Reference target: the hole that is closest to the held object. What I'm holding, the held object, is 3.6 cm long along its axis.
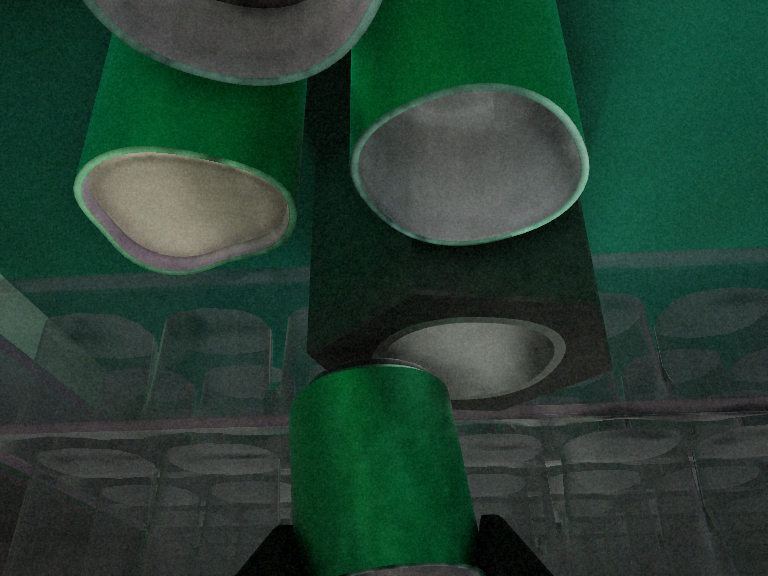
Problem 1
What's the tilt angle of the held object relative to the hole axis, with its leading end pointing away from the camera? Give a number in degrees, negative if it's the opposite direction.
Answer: +10
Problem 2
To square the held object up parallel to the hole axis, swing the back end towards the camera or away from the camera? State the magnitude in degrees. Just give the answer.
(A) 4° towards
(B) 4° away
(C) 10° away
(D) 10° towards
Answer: C
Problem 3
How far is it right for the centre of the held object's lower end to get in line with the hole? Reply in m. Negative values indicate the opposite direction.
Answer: +0.0178
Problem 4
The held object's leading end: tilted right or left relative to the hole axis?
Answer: Left
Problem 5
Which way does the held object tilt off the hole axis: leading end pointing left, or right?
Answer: Left
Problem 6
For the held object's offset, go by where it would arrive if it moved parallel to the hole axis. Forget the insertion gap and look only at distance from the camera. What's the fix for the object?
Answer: Move it toward the camera.
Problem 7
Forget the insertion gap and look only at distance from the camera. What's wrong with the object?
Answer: Too far from the camera.
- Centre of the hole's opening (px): (464, 363)
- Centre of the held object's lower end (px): (366, 393)
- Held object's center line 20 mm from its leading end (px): (379, 499)
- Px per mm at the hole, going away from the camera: 2.3
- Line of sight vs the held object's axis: 59°
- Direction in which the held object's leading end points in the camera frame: [-0.12, -0.76, 0.64]
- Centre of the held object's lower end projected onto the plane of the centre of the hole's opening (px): (366, 376)
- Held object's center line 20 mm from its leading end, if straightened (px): (366, 507)
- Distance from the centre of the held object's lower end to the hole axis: 0.0183 m
